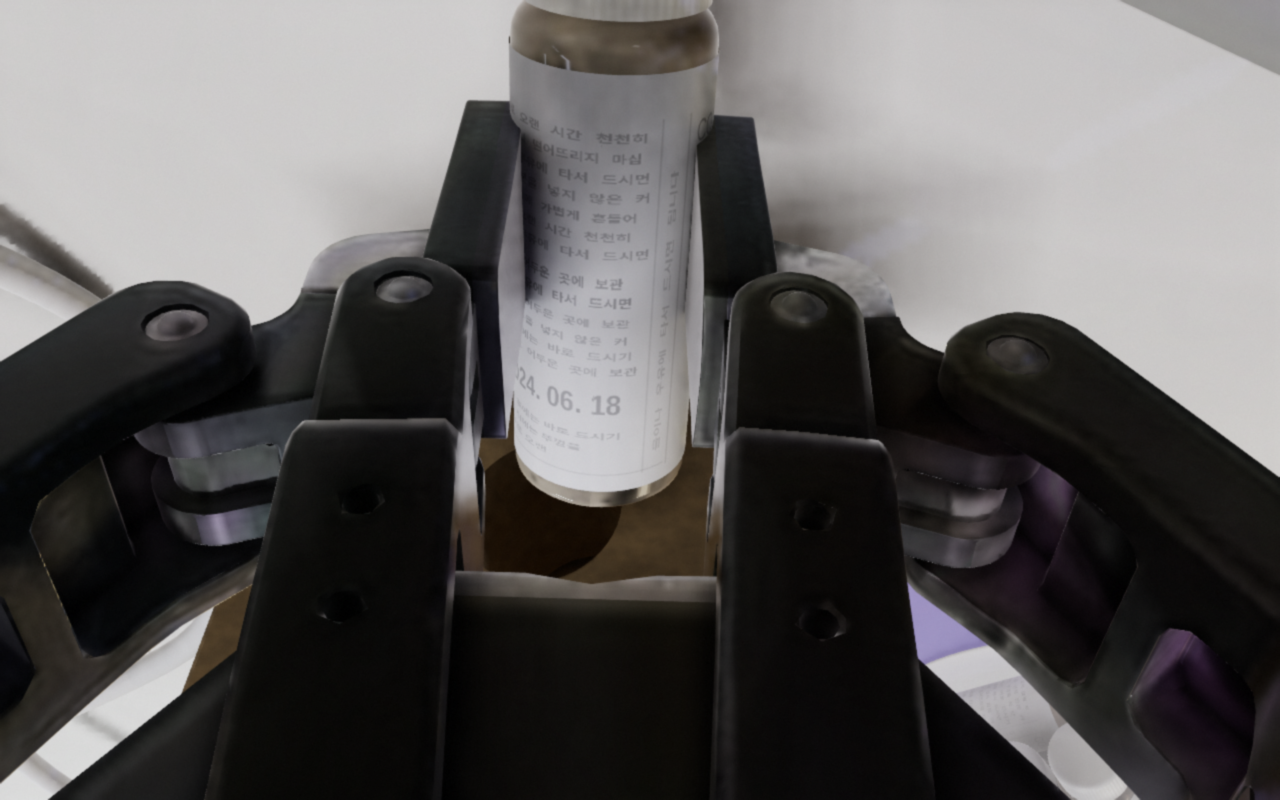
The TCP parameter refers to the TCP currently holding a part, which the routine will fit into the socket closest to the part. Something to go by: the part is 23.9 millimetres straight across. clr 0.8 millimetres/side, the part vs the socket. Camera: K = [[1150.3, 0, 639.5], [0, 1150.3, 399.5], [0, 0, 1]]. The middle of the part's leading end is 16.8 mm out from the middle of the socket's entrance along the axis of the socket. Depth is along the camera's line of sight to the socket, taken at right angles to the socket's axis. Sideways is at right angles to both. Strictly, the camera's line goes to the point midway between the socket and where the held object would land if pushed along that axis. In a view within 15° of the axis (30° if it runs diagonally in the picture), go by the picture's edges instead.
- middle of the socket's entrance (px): [541, 509]
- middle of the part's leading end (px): [599, 460]
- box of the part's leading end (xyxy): [516, 414, 681, 513]
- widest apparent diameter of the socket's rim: 164 px
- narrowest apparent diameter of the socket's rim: 135 px
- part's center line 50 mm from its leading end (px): [611, 119]
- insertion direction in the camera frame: [0.17, 0.59, 0.79]
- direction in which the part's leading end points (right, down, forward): [-0.05, 0.83, 0.55]
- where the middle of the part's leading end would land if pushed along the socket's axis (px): [620, 520]
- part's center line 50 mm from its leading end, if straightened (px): [508, 206]
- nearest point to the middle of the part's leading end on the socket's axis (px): [514, 449]

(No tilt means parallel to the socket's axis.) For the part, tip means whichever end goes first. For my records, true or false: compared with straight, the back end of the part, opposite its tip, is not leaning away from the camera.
False

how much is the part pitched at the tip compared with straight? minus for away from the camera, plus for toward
+15°

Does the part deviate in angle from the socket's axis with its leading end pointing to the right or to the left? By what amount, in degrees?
left, 18°

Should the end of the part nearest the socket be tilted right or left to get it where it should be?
right

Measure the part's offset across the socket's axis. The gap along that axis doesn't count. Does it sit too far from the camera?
No.

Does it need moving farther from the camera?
Yes.

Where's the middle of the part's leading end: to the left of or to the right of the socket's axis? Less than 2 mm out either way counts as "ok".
right

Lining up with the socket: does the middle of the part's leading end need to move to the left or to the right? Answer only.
left
